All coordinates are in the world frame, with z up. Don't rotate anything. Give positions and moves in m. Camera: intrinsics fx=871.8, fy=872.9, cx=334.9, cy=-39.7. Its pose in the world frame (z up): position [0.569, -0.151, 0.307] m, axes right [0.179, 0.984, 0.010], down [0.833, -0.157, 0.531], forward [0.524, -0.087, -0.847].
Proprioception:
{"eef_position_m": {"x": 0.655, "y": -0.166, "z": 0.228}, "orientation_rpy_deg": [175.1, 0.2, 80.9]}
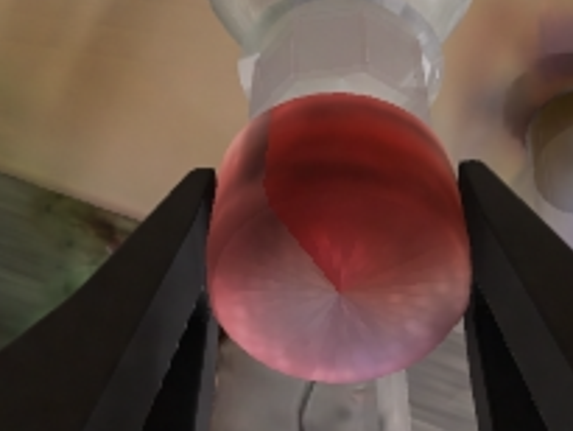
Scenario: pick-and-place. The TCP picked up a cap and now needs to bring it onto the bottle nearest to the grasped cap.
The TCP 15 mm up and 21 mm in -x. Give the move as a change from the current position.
{"x": -0.021, "y": 0.000, "z": 0.015}

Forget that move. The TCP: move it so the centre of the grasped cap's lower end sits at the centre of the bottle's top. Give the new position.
{"x": 0.654, "y": -0.165, "z": 0.219}
